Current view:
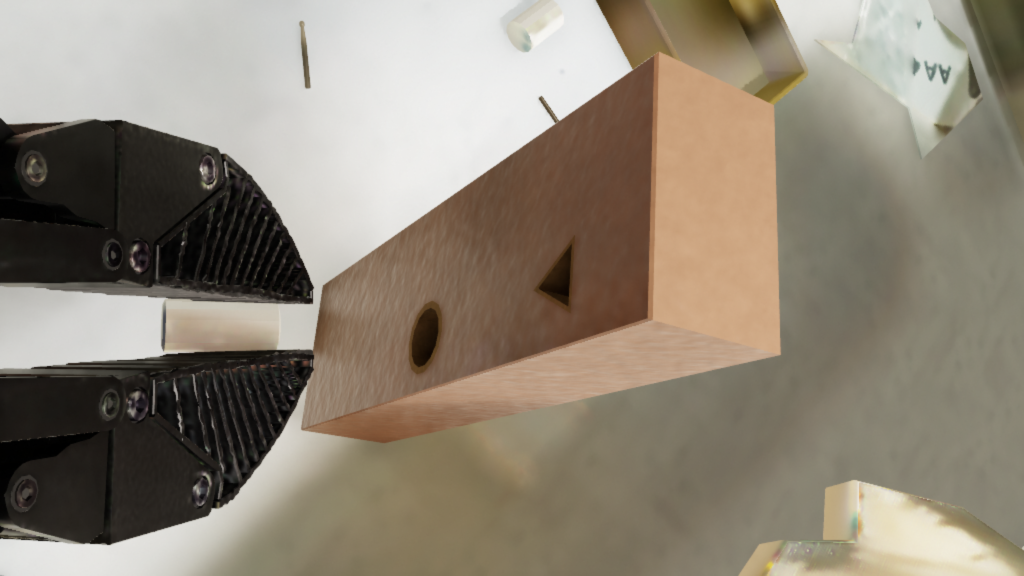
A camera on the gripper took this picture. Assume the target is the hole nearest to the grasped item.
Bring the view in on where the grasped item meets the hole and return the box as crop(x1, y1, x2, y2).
crop(50, 90, 530, 570)
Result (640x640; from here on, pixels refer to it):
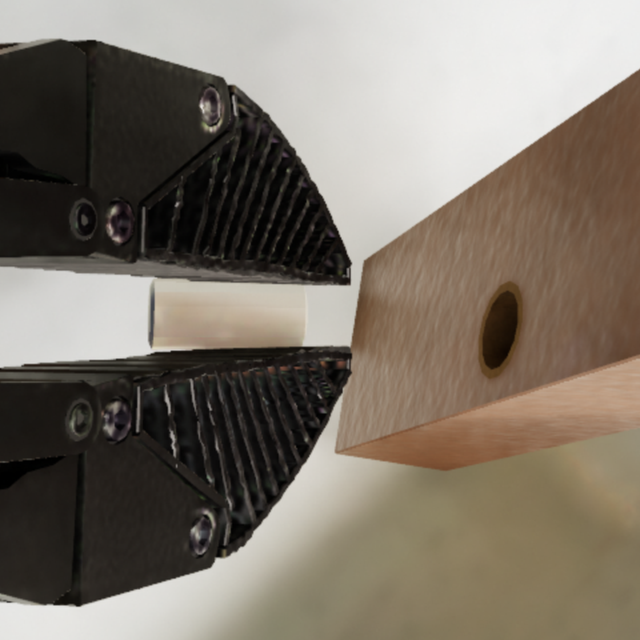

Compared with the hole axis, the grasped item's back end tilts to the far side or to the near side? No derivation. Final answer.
far side

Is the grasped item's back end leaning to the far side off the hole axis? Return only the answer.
yes

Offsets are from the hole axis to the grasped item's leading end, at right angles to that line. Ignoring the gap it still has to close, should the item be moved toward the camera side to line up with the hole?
Yes

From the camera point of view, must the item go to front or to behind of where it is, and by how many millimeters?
To front, 11.8 mm

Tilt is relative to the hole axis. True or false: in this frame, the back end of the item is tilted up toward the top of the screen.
False

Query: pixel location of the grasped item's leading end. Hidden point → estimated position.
(302, 315)

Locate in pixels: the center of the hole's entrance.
(499, 329)

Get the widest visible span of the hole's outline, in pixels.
81 px

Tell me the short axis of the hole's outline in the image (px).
32 px

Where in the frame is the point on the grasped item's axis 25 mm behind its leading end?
(150, 314)

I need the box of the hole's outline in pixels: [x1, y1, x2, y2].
[482, 290, 517, 369]

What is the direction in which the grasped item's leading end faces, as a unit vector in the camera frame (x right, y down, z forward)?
[0.91, 0.03, 0.42]

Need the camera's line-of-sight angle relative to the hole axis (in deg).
66°

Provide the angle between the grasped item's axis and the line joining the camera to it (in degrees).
80°

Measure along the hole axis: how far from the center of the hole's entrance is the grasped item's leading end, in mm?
32.3 mm

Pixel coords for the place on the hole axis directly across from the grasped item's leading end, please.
(327, 291)

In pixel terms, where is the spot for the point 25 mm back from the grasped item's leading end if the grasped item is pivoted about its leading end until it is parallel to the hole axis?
(155, 284)

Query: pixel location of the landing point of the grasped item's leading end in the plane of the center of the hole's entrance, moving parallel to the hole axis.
(469, 350)
